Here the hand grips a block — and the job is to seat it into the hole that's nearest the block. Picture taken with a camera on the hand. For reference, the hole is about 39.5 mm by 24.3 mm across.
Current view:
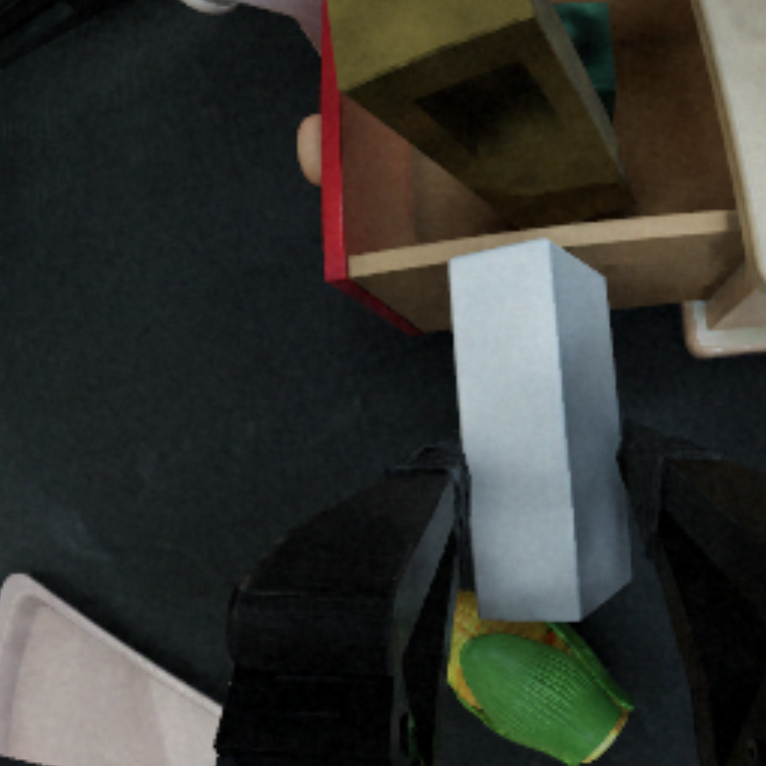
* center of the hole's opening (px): (497, 116)
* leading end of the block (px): (532, 266)
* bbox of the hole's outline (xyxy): [411, 60, 568, 160]
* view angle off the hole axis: 62 degrees
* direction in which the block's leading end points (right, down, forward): [-0.09, -1.00, 0.03]
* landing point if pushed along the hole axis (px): (497, 115)
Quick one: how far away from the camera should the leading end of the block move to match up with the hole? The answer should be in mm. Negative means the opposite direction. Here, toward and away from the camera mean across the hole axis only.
+0.6
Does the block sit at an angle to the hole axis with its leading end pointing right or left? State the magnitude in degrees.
right, 8 degrees
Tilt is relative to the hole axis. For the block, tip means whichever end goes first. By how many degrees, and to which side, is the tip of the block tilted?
8° to the right
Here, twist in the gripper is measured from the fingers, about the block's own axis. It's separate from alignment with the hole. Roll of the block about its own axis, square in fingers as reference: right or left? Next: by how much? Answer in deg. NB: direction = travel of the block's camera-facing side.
left, 26 degrees
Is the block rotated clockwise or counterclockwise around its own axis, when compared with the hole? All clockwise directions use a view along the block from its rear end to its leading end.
counterclockwise
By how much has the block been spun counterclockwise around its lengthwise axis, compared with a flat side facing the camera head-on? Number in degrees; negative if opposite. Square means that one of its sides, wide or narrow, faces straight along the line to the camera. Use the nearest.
+22
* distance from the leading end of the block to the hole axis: 0.6 mm
